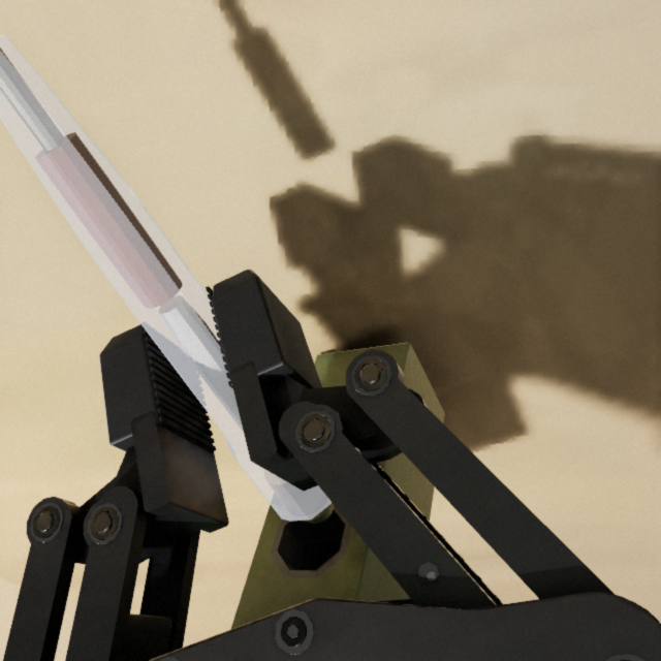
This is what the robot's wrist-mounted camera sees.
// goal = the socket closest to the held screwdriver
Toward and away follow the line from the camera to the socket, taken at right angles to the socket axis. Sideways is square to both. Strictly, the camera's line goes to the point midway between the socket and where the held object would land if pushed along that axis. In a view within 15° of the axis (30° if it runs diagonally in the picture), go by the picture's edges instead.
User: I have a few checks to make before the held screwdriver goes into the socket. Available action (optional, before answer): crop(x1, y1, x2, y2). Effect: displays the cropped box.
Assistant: crop(200, 350, 480, 630)
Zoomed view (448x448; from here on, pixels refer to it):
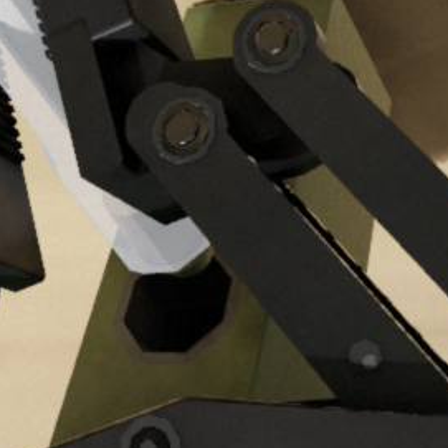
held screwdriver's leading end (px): (193, 259)
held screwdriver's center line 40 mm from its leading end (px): (17, 16)
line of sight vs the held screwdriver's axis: 48.0 degrees
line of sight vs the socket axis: 40.6 degrees
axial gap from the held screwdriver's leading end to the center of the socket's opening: 8 mm
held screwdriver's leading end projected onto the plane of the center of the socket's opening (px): (218, 292)
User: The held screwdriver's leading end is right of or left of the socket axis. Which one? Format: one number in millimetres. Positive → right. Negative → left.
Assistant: 5
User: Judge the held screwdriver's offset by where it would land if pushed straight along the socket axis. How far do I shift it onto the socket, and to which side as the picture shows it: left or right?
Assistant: 5 mm to the left
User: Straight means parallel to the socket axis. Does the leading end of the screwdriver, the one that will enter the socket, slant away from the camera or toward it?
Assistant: toward
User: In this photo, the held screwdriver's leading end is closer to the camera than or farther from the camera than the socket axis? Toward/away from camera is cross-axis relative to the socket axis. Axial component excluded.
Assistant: closer
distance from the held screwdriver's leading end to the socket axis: 6 mm
